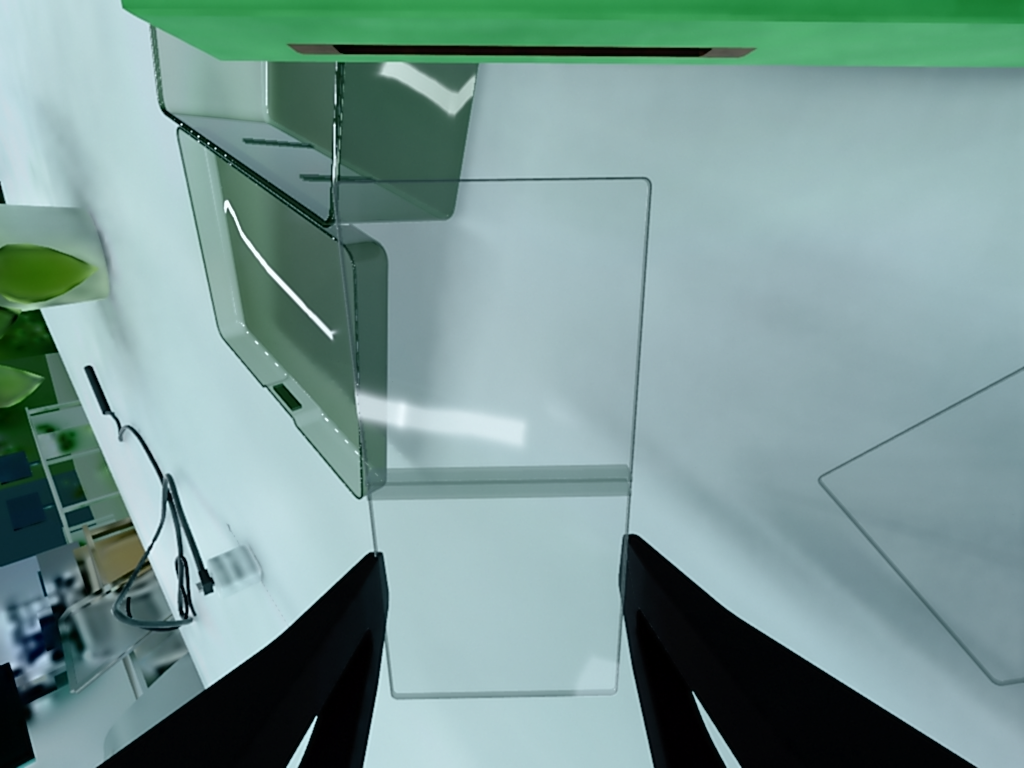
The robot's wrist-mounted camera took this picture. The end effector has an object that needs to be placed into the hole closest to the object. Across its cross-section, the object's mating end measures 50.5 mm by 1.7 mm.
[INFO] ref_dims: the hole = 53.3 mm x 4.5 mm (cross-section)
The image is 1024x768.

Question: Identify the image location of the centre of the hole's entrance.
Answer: [523, 51]

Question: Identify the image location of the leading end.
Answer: [492, 178]

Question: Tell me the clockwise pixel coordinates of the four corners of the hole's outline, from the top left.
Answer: [333, 45], [713, 48], [701, 56], [342, 53]

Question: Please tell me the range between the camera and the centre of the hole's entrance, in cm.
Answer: 8.9 cm

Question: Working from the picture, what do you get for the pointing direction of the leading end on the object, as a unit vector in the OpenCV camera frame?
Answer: [-0.01, -0.95, -0.32]

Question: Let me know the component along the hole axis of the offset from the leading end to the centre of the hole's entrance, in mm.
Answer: 17.0 mm

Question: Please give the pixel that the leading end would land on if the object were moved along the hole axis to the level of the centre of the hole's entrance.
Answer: [491, 54]

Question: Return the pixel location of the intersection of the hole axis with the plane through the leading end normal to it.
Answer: [522, 178]

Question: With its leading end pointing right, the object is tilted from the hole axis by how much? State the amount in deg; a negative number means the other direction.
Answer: -1

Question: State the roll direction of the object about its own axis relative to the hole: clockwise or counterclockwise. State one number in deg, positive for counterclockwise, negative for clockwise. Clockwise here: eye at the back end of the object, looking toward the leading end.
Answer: 1

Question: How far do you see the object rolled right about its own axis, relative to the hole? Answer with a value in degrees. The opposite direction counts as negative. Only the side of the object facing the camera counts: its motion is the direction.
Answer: -1

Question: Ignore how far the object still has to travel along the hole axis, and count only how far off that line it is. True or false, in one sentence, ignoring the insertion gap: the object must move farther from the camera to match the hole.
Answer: False, it must not move farther from the camera.

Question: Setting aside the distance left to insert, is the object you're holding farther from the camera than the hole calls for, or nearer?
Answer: Farther
